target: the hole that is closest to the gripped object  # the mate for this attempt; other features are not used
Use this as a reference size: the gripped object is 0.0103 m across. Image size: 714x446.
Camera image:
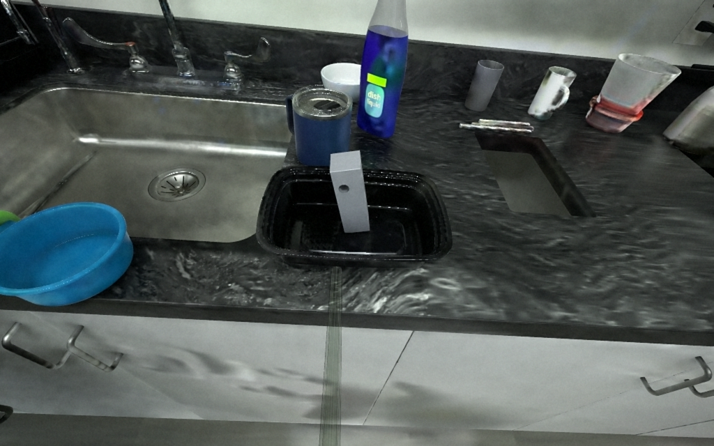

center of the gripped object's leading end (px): (336,270)
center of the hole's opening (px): (343,188)
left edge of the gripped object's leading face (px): (330,270)
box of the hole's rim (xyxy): [338, 184, 349, 192]
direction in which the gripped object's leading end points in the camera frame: [-0.04, -0.47, 0.88]
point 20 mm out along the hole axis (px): (343,200)
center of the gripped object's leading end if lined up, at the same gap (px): (343,272)
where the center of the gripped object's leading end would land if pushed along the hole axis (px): (338,187)
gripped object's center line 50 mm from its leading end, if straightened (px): (335,325)

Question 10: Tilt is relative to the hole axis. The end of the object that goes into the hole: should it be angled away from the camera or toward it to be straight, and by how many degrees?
Toward the camera, 19°

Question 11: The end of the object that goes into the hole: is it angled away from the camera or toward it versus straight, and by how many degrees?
Away from the camera, 19°

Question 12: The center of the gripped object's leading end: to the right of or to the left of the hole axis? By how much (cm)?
left, 0.65 cm

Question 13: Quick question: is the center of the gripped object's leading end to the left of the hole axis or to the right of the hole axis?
left
